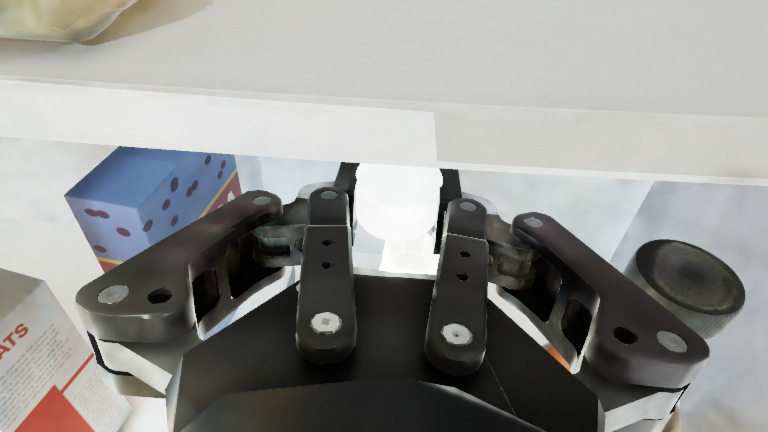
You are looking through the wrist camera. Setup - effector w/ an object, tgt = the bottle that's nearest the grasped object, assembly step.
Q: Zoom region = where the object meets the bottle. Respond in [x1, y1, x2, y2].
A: [270, 130, 440, 300]
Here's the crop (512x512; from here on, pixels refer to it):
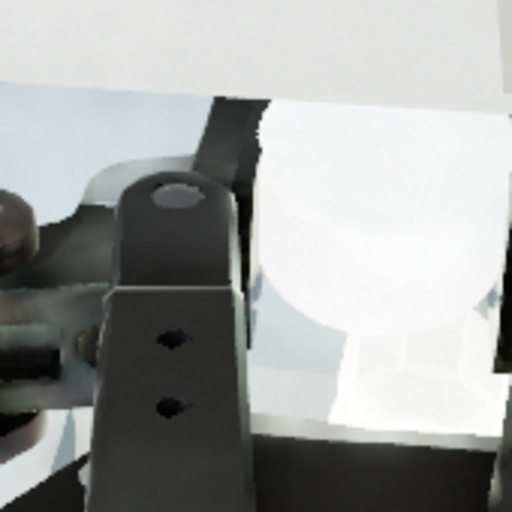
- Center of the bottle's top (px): (430, 363)
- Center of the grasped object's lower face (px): (379, 237)
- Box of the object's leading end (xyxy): [254, 149, 503, 337]
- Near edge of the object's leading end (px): (364, 336)
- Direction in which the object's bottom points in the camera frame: [-0.05, 0.65, 0.76]
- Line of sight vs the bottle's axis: 44.2 degrees
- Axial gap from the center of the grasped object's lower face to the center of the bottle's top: 23.7 mm
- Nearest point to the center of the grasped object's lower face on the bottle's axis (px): (450, 230)
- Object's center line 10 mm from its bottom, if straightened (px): (386, 173)
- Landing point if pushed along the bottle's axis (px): (365, 372)
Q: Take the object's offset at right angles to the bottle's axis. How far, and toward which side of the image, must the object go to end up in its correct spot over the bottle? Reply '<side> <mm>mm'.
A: right 8.4mm
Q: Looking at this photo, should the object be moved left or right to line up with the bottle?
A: It should be moved right.
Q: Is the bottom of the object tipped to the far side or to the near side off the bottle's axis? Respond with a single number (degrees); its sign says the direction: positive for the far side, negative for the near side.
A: +7.2
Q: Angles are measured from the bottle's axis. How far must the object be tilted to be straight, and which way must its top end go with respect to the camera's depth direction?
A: 7.2 degrees, top end away from the camera
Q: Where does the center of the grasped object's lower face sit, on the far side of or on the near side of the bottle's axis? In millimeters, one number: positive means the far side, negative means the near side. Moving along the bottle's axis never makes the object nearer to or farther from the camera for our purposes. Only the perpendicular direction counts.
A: -3.1
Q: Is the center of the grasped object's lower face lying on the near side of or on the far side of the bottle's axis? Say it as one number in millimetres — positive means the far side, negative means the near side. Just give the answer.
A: -3.1
